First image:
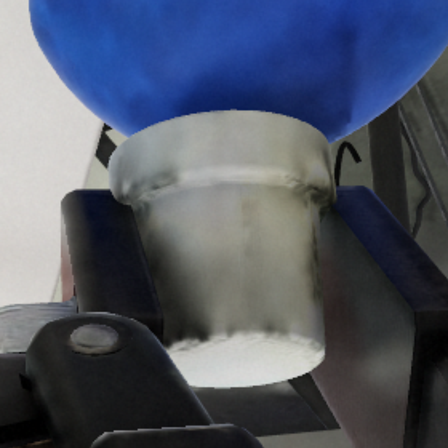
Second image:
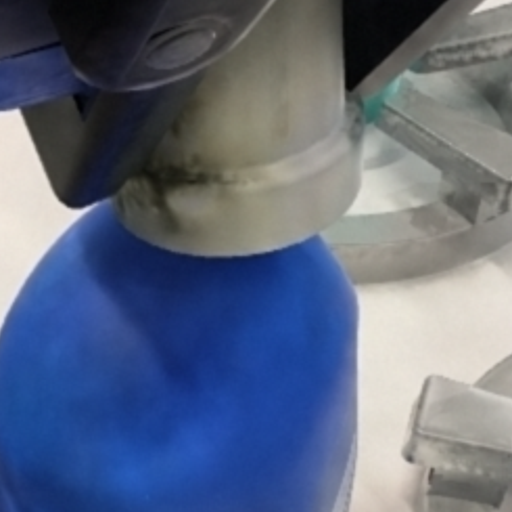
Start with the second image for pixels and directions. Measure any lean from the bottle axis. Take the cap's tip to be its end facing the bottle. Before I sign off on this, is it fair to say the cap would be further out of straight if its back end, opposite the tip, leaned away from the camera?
Yes
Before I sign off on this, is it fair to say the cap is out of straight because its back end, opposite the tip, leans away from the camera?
Yes
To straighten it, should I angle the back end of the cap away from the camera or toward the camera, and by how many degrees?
Toward the camera, 2 degrees
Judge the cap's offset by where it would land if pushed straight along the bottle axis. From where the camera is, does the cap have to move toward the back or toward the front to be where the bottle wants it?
front
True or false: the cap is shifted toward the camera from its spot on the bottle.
False
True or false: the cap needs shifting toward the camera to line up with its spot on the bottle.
True
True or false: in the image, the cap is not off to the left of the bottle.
True
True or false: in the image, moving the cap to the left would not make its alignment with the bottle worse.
True
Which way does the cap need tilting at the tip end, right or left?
Left
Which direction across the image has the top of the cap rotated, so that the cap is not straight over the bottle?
Left
